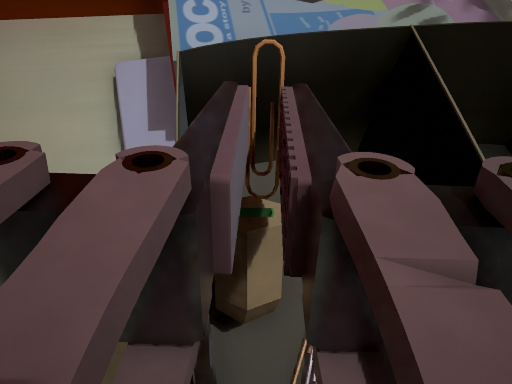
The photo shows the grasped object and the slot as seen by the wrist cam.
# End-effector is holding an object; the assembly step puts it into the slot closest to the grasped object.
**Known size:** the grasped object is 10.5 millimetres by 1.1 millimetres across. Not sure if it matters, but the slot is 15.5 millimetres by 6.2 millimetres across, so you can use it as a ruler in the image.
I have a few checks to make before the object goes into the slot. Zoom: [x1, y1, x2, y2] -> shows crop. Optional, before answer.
[140, 40, 350, 250]
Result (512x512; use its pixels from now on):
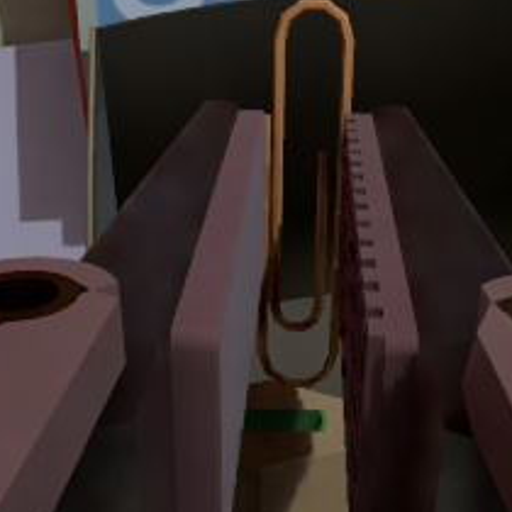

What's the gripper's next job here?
Move the object 4.1 mm to the left and 3.0 mm further from the camera. Then slide it straight in.

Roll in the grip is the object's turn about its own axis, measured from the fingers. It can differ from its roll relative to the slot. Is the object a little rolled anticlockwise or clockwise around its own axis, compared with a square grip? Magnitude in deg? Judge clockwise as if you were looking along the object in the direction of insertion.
0 deg

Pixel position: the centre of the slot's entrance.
(265, 419)

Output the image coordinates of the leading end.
(296, 387)

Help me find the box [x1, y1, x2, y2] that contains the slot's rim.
[206, 408, 323, 431]

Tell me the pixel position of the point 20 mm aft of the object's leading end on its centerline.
(301, 238)

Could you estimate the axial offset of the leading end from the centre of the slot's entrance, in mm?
6.3

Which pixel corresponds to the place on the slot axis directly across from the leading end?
(265, 377)

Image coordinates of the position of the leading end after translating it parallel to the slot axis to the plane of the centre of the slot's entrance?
(296, 429)

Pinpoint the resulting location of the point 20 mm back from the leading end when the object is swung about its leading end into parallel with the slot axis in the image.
(299, 238)
